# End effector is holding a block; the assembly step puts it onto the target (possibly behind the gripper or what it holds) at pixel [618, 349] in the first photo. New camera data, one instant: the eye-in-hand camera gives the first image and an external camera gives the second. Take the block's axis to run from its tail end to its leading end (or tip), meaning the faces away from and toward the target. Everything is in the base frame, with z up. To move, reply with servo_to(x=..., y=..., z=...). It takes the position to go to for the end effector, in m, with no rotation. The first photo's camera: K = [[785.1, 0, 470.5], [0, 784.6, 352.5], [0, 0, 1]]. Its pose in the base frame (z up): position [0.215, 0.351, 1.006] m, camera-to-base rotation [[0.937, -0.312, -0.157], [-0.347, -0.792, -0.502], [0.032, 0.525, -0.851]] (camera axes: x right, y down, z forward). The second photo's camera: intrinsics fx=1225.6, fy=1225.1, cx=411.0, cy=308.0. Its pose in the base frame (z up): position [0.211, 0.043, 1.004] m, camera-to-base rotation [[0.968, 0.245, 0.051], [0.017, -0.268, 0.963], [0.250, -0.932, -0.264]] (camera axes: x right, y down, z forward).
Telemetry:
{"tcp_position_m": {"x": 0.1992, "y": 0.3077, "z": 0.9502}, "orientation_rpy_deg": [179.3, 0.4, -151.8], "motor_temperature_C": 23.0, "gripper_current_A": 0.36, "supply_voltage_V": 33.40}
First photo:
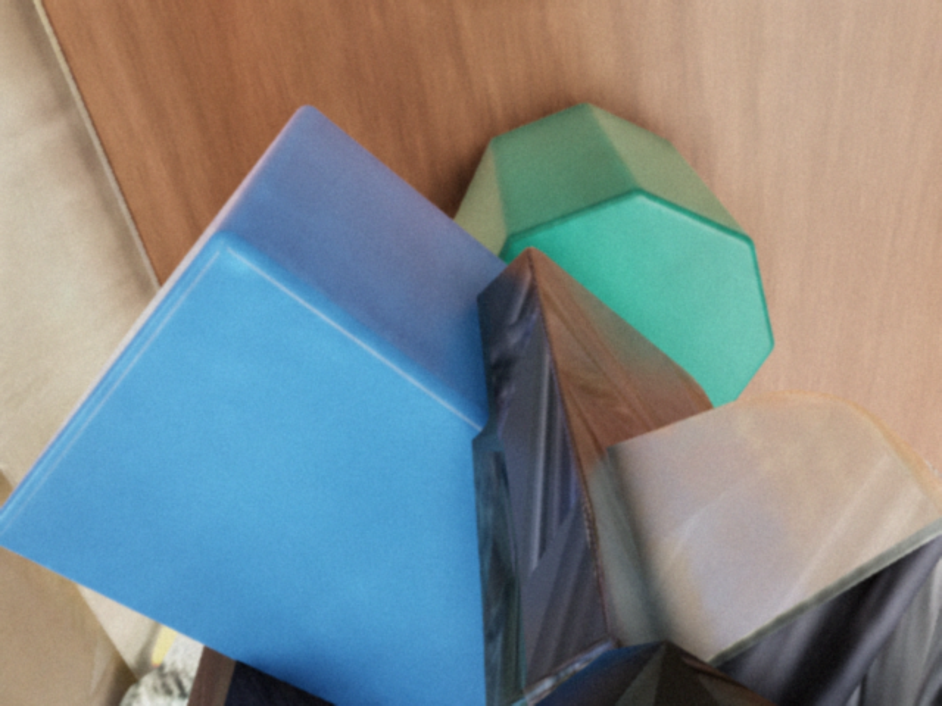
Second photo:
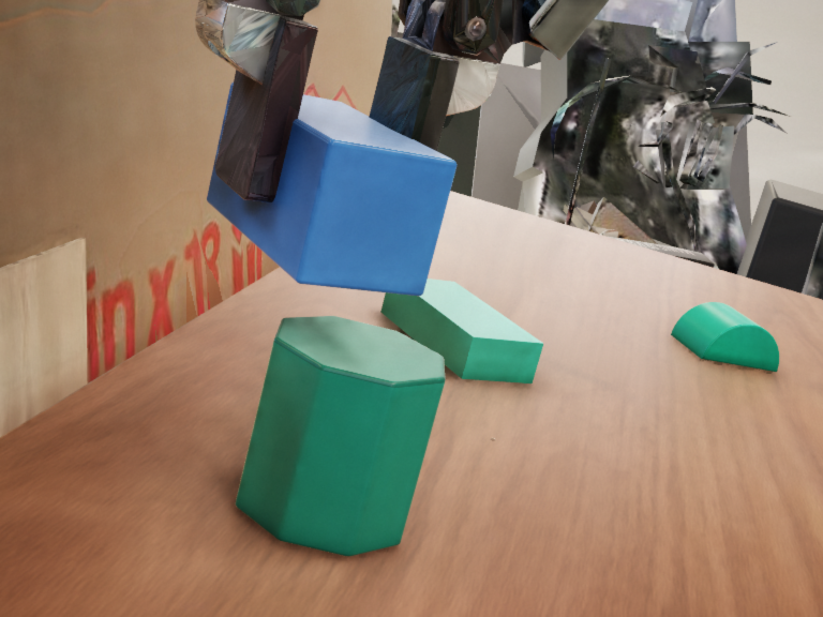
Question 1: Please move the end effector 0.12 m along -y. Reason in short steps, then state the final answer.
Now at {"x": 0.1992, "y": 0.3077, "z": 0.9502}
Move by {"x": 0.0000, "y": -0.1200, "z": 0.0000}
x: 0.1992 + 0.0000 = 0.1992
y: 0.3077 - 0.1200 = 0.1877
z: 0.9502 + 0.0000 = 0.9502
So: servo_to(x=0.1992, y=0.1877, z=0.9502)
